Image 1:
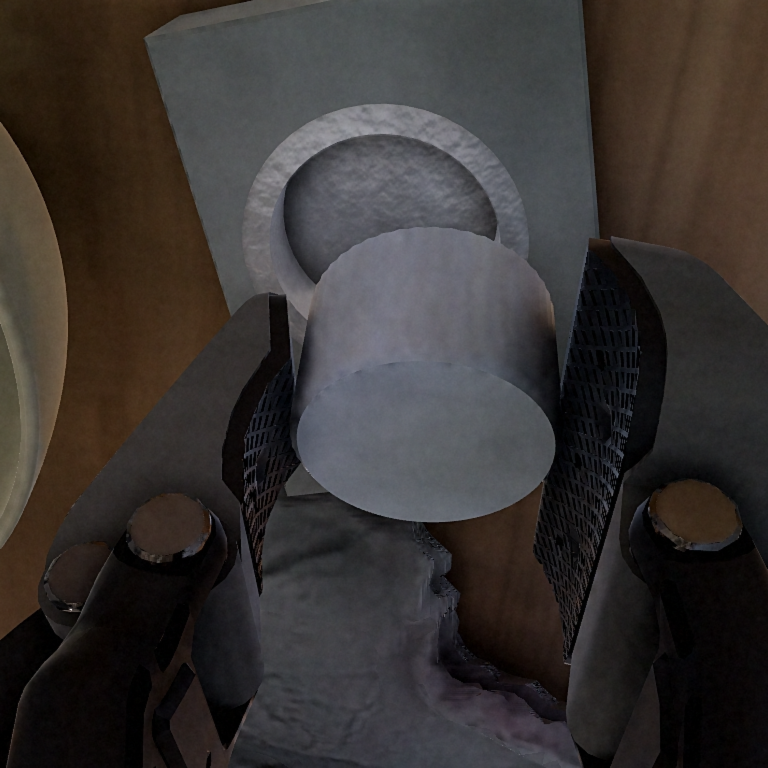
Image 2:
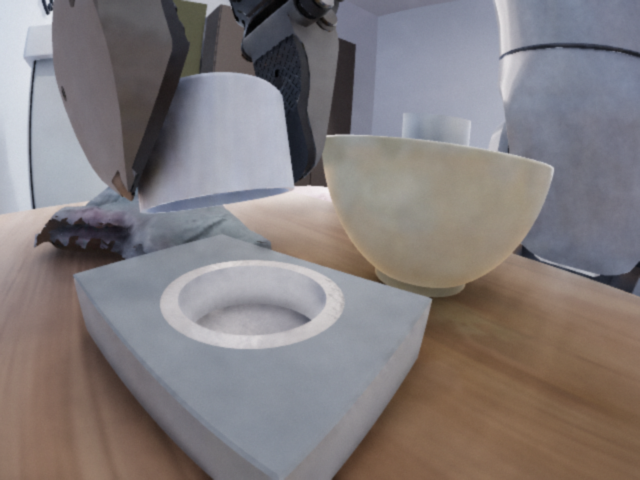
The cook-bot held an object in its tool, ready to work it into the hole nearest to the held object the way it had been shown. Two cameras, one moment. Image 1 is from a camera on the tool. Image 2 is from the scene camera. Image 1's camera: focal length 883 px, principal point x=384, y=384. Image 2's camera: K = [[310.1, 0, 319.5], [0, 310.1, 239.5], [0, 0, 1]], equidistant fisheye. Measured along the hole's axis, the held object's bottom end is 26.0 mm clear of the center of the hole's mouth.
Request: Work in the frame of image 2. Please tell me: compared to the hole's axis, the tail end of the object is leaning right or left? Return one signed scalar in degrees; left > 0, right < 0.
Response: 8

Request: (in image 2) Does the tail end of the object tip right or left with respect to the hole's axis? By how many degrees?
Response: 8° left

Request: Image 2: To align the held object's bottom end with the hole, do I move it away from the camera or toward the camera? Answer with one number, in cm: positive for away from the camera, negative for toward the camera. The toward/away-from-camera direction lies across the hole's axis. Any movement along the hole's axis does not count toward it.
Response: 0.37

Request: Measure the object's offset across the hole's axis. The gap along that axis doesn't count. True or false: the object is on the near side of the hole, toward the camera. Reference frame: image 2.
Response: True

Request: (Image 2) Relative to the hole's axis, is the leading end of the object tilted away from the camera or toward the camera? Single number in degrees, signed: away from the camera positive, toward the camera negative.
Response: -14

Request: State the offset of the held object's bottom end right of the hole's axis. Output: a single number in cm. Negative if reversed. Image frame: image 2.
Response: -0.83

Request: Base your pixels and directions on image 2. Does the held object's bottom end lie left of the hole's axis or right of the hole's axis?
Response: Left
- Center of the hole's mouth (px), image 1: x=384, y=249
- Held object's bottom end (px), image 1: x=430, y=324
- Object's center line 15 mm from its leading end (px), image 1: x=427, y=399
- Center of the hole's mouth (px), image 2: x=252, y=293
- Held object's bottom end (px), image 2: x=217, y=200
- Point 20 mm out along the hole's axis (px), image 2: x=251, y=221
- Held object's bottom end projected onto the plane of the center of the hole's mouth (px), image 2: x=221, y=300
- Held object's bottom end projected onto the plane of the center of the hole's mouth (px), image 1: x=435, y=255

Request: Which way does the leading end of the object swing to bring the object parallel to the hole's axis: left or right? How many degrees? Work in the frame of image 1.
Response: 2° right

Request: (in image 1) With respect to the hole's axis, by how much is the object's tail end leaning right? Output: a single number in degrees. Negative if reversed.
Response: 2
